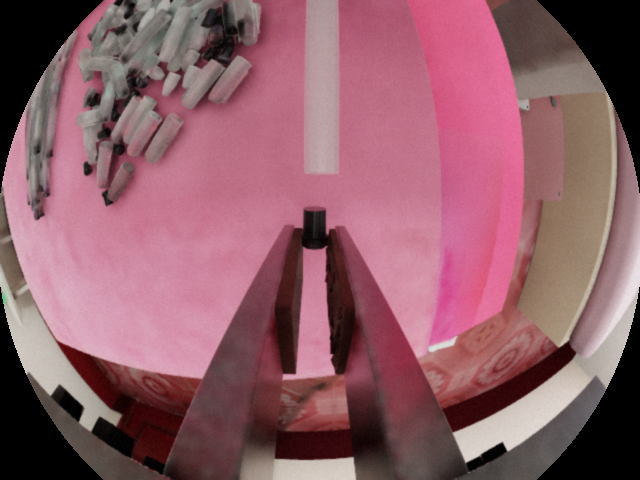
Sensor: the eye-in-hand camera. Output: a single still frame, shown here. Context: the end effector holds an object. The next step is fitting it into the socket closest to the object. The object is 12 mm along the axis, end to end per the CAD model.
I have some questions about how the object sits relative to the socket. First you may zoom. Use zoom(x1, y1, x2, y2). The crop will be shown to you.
zoom(260, 140, 390, 270)
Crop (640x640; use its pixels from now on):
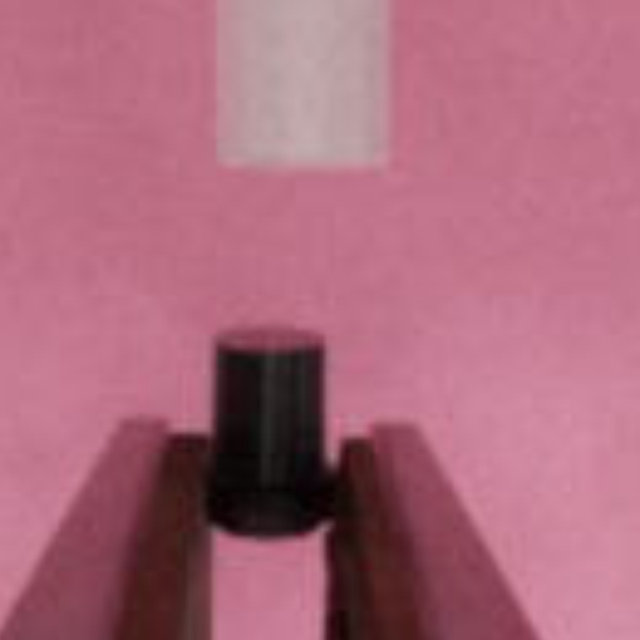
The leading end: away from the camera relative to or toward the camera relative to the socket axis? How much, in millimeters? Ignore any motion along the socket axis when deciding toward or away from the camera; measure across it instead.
Hard to tell from this view: somewhere between 11.0 mm toward and 6.0 mm away. A closer look or another angle would help.
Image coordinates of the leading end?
(269, 338)
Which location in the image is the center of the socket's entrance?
(302, 162)
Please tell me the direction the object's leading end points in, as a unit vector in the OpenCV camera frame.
[0.01, -0.93, -0.36]
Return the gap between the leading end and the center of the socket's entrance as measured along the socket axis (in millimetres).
10.8
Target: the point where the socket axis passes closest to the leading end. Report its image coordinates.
(300, 347)
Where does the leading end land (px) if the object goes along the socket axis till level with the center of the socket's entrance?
(269, 159)
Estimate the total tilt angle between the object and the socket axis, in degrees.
0
